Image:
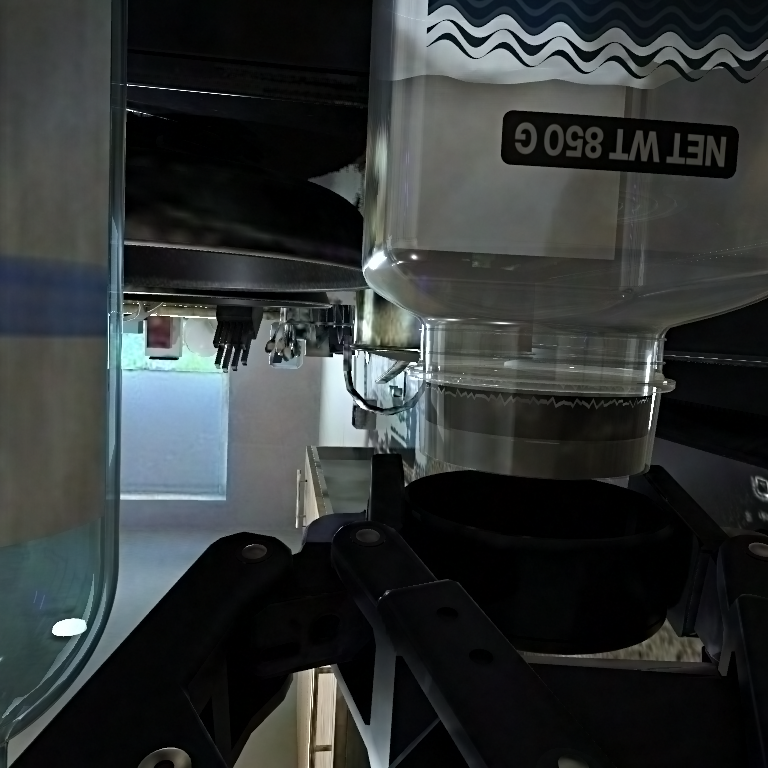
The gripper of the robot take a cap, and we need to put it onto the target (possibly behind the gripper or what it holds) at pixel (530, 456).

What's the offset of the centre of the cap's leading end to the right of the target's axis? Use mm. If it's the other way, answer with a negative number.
0.8
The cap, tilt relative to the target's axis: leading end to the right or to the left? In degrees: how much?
0°
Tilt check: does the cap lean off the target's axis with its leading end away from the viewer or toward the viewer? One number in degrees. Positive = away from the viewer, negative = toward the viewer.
-2
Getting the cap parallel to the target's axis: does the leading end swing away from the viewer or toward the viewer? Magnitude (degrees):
2° away
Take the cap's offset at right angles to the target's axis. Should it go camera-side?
No.
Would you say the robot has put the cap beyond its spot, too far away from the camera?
No
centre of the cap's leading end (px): (532, 498)
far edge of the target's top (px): (532, 440)
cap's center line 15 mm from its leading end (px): (527, 568)
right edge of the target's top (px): (649, 465)
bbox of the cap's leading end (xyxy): [401, 468, 674, 542]
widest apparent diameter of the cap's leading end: 275 px
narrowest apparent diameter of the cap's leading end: 68 px
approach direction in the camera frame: [0.04, -1.00, -0.08]
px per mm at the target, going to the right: 4.7
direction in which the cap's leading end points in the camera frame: [0.04, -0.99, -0.10]
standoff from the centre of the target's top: 7.6 mm
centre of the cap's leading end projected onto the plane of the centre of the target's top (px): (534, 462)
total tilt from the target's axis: 2°
